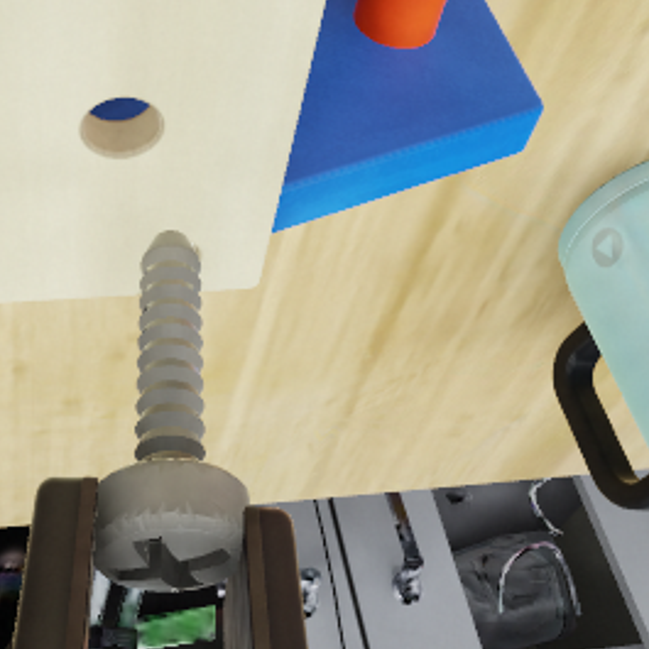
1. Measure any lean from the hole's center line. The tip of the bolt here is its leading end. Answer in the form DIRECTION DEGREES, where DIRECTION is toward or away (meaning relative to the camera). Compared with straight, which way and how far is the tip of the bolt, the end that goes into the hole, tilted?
away 2

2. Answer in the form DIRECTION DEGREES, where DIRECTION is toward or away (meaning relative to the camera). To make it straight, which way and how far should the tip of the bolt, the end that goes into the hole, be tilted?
toward 2

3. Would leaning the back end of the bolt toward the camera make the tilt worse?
Yes

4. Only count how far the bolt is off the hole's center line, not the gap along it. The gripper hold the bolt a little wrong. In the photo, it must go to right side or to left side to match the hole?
Left side

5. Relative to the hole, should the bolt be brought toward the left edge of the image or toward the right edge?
It should be brought toward the left edge.

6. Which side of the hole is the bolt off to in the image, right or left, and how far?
Right, 5 mm

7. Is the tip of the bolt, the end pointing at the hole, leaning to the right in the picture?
Yes

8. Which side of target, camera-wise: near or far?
Far.
